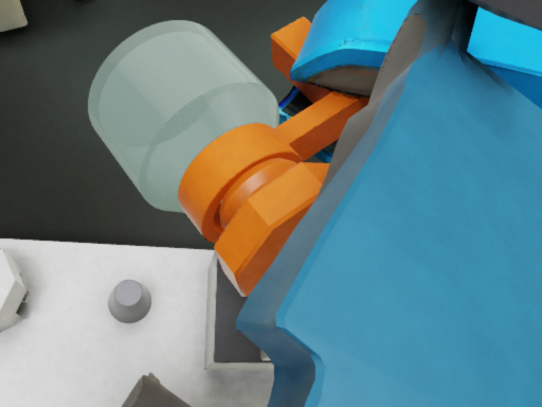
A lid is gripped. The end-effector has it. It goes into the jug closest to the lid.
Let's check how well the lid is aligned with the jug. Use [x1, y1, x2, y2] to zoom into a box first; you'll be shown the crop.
[160, 80, 340, 260]
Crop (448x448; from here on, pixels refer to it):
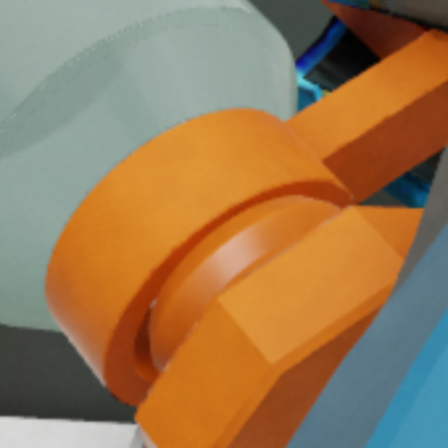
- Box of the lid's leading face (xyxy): [143, 190, 332, 360]
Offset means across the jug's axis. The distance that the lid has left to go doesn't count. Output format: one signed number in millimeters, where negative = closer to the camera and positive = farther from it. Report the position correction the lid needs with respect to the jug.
4.7
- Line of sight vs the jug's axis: 63°
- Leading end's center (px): [240, 278]
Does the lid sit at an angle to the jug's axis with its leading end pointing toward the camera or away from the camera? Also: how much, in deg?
0°
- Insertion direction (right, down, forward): [-0.59, -0.68, 0.43]
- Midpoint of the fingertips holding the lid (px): [332, 386]
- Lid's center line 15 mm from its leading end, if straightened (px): [312, 362]
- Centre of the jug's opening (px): [236, 299]
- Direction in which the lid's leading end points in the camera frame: [-0.59, -0.69, 0.43]
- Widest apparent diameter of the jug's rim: 246 px
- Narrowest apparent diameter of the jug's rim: 110 px
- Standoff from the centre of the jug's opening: 0.6 mm
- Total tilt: 0°
